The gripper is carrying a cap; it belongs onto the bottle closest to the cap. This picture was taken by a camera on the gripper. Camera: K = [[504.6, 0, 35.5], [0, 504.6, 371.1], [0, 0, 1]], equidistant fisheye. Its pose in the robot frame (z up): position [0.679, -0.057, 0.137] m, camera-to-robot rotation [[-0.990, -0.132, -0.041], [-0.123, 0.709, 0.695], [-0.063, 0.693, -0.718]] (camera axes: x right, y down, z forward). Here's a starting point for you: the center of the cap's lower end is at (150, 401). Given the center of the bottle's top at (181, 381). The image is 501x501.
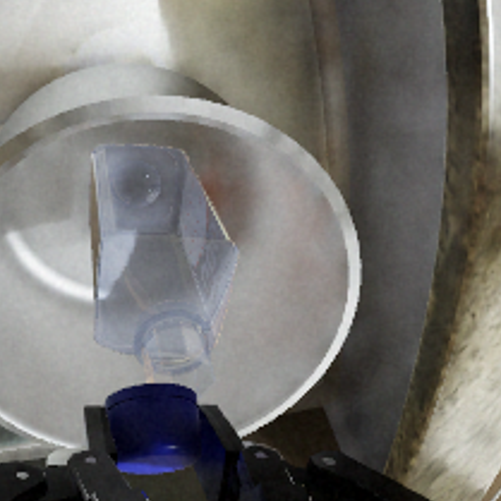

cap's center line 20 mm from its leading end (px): (154, 459)
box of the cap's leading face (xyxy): [104, 382, 196, 417]
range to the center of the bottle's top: 18.3 cm
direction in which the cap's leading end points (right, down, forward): [0.01, -0.91, 0.42]
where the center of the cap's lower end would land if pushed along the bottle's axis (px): (147, 377)
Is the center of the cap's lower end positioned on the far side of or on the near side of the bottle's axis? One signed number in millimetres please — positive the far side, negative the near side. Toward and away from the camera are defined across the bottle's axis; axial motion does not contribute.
-5.2
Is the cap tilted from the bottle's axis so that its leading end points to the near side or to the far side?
near side
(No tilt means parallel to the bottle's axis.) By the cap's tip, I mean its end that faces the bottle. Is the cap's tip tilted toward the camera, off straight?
Yes.
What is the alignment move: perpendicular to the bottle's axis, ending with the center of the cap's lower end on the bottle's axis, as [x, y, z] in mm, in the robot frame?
[-13.0, -0.2, 0.0]
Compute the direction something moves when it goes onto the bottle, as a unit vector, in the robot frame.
[0.00, 0.00, -1.00]
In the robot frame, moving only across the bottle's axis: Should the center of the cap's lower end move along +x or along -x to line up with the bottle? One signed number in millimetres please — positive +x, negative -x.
-13.0
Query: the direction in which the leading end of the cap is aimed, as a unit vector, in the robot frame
[0.09, -0.35, -0.93]
